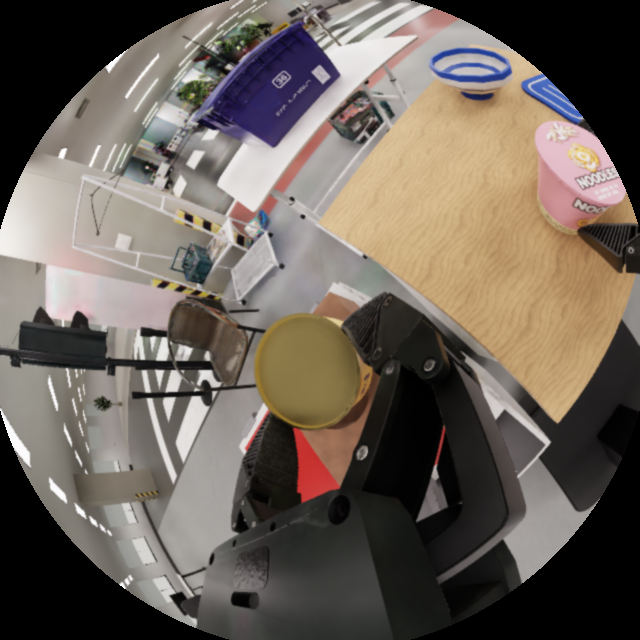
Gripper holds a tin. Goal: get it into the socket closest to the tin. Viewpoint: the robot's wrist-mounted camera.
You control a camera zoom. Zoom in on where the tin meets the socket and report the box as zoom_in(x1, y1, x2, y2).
zoom_in(170, 260, 400, 490)
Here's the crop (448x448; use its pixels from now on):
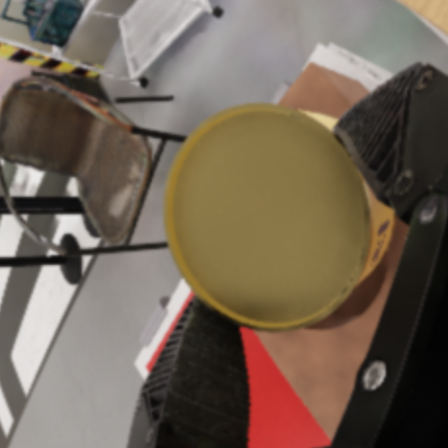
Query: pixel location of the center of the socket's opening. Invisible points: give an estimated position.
(307, 244)
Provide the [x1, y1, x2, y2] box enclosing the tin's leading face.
[223, 112, 396, 296]
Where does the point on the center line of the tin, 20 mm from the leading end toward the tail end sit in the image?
(281, 213)
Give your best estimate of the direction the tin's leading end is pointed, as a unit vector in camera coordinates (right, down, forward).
[0.40, 0.07, 0.91]
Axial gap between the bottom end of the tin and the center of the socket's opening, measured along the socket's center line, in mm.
11.7 mm
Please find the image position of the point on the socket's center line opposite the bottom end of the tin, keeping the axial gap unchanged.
(290, 247)
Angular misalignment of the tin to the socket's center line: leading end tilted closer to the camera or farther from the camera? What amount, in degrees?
11 degrees farther
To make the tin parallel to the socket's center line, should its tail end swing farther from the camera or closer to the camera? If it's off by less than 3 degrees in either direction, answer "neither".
Farther
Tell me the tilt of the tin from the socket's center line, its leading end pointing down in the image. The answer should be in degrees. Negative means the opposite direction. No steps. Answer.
-6
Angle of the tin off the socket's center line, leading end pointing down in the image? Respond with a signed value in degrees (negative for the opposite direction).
-6
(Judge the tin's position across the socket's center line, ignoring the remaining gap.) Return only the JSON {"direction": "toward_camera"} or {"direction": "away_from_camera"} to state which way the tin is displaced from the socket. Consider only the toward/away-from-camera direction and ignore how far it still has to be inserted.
{"direction": "toward_camera"}
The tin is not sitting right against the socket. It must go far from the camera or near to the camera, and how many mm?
Far from the camera, by 8.6 mm.
